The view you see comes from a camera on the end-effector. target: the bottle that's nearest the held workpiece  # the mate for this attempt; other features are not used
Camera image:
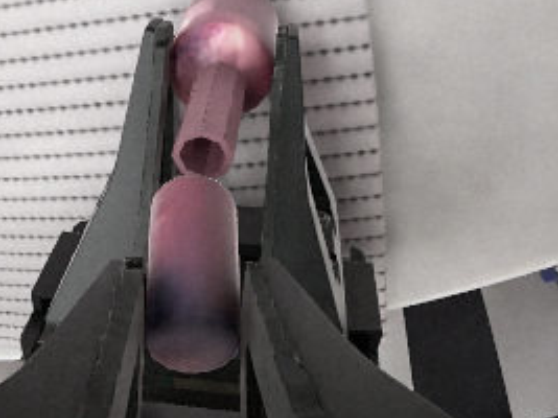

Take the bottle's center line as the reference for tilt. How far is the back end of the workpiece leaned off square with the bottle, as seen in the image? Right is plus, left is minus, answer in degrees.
8°
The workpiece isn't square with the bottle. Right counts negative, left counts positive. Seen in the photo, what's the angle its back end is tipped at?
-8°
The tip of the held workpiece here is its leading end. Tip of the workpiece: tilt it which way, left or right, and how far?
8° to the right
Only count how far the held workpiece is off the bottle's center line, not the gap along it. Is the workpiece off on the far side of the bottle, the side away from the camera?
Yes
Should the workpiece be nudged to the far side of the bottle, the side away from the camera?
No
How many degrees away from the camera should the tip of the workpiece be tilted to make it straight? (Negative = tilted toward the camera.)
-3°
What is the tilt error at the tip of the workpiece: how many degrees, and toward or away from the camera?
3° away from the camera
